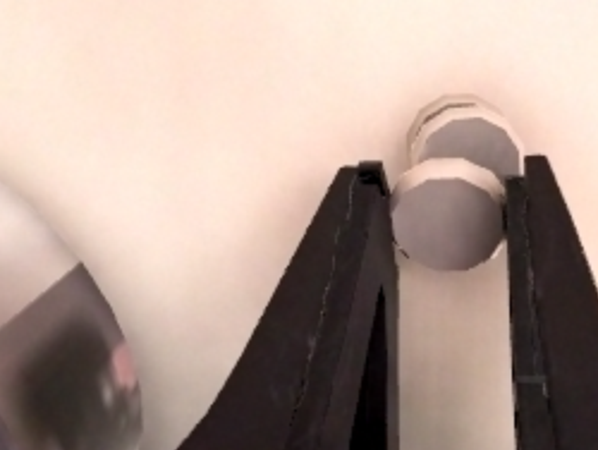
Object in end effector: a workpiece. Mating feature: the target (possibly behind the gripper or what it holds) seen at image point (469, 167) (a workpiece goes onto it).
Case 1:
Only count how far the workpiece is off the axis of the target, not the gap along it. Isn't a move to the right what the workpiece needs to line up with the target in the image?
Yes

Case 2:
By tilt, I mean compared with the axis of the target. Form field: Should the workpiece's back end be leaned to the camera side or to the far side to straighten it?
The back end should be leaned 10.7° to the camera side.

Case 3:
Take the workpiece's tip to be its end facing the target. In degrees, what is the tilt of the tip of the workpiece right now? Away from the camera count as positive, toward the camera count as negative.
-10.7°

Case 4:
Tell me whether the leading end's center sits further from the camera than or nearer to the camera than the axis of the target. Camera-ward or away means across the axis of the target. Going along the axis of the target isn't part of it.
Further

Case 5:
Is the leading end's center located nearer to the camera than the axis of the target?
No
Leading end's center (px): (449, 209)
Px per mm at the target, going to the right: 7.3
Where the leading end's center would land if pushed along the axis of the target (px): (448, 199)
